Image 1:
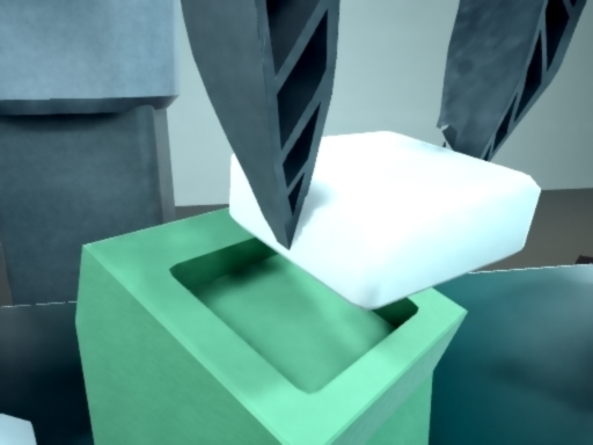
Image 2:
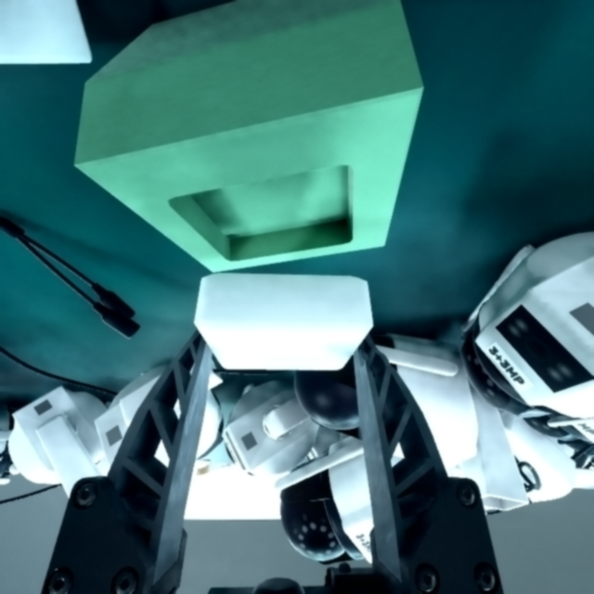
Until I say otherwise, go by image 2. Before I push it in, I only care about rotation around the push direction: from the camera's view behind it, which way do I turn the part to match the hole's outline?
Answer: Counterclockwise
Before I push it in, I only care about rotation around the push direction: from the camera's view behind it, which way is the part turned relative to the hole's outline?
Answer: Clockwise
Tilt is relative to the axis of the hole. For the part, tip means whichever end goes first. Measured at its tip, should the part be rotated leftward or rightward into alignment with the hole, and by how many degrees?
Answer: Leftward, 5°
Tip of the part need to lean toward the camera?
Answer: Yes
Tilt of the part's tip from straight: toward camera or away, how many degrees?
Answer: Away, 12°
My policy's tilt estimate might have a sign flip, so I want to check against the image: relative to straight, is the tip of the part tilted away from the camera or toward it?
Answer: The tip is tilted away from the camera.
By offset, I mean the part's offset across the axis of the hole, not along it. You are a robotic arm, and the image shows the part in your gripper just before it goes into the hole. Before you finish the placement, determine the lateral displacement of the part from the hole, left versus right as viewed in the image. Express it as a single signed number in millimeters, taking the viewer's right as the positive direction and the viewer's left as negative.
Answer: +1.2 mm
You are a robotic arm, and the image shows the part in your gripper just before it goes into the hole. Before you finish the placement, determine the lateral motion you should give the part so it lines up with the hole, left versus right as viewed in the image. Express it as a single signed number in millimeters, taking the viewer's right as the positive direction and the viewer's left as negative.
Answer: -1.2 mm
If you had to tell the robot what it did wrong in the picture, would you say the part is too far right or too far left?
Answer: I'd say it's too far right.
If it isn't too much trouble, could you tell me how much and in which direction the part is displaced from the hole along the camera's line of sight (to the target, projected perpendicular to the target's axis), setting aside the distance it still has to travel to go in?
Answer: 15.3 mm away from the camera
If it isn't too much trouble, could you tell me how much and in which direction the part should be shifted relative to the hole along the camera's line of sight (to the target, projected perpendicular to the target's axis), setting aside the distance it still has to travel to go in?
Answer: 15.3 mm toward the camera
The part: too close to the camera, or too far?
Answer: Too far
